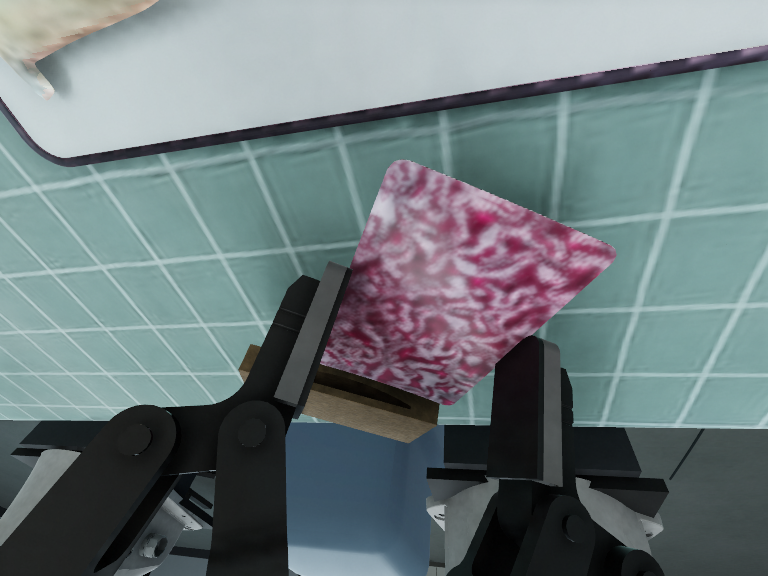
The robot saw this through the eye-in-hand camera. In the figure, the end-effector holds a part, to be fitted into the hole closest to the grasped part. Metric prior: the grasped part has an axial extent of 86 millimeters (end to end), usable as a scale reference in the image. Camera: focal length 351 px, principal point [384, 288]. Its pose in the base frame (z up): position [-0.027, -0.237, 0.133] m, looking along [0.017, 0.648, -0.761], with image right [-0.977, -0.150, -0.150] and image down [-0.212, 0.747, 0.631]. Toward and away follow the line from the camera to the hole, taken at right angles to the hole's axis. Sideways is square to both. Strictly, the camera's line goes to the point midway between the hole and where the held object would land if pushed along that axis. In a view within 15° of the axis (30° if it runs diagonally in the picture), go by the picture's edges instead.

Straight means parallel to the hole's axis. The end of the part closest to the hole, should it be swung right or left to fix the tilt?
It should be swung right.

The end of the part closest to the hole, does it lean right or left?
It leans left.

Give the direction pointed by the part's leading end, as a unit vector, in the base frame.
[0.20, 0.98, -0.07]

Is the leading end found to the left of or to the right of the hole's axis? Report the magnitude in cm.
Right, 1.50 cm

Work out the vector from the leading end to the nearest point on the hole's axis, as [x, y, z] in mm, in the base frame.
[15.1, -1.6, -0.5]

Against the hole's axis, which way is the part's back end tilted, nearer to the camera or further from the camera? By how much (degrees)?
Further, 12°

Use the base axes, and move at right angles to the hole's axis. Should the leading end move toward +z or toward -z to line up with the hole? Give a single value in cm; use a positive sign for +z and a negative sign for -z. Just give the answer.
-0.05

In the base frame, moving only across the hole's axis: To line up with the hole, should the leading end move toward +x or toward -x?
+x
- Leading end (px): [383, 384]
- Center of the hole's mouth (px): [342, 383]
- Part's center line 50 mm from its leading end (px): [440, 304]
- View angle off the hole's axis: 18°
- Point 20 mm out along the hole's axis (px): [347, 367]
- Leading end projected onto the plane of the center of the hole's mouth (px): [376, 394]
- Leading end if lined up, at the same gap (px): [346, 371]
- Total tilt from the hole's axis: 13°
